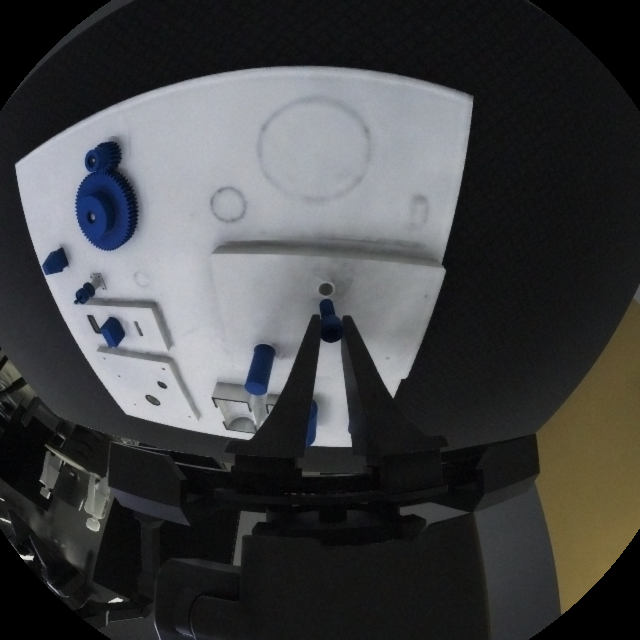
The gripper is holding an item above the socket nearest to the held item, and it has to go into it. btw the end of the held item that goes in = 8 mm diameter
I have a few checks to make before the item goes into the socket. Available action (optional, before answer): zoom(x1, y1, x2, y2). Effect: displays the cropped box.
zoom(290, 260, 390, 360)
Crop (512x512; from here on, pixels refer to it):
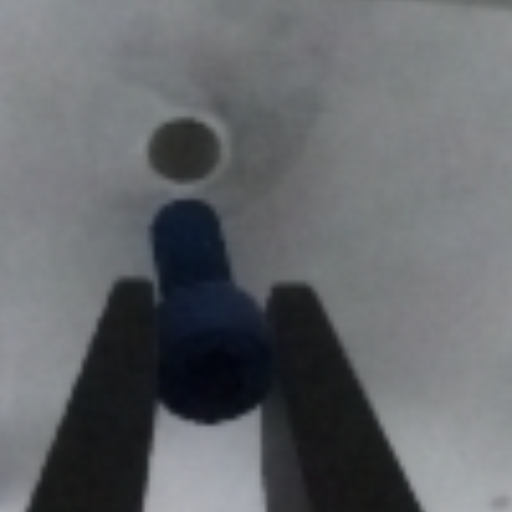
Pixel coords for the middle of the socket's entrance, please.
[184, 151]
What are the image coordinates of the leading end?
[184, 225]
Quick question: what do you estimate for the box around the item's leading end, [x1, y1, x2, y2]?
[149, 195, 219, 254]
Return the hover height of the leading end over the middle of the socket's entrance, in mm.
13 mm
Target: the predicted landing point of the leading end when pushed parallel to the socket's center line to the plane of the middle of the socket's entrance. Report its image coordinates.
[185, 166]
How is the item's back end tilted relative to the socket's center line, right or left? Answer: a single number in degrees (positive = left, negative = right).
-7
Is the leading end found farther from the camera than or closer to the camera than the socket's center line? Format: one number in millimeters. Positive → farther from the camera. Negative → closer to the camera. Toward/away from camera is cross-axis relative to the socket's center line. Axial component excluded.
2
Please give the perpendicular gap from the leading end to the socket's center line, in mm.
2 mm
